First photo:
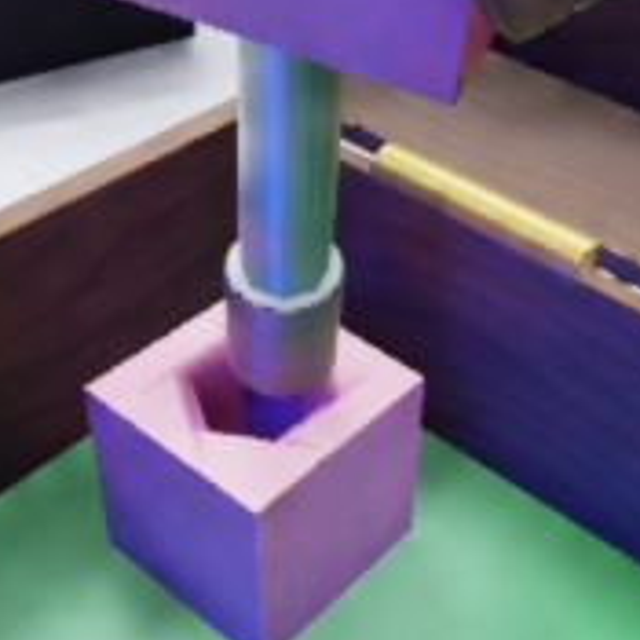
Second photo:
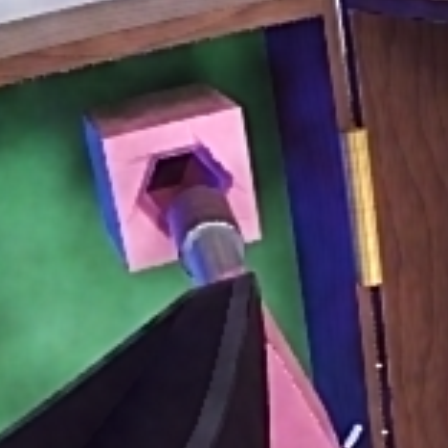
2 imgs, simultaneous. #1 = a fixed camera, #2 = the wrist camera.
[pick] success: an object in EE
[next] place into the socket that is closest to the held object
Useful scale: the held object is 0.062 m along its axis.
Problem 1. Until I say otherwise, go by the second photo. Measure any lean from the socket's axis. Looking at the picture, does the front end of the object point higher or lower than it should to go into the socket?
higher
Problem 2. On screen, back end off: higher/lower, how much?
Lower, 10.1°
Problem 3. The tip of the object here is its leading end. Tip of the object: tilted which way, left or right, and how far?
4.6° to the right
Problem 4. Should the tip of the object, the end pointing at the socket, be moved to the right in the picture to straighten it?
No
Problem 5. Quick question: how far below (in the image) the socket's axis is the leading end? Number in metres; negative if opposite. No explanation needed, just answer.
0.0027
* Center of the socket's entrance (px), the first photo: x=256, y=382
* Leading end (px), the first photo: x=281, y=353
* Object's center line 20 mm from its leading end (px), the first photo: x=286, y=222
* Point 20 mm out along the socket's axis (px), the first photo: x=251, y=232
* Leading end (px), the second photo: x=199, y=213
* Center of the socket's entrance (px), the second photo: x=184, y=190
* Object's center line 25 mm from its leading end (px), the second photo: x=225, y=288
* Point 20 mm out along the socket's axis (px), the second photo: x=213, y=225
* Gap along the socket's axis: 0.0054 m
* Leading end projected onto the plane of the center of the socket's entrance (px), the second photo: x=191, y=204
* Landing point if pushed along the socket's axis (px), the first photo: x=282, y=390
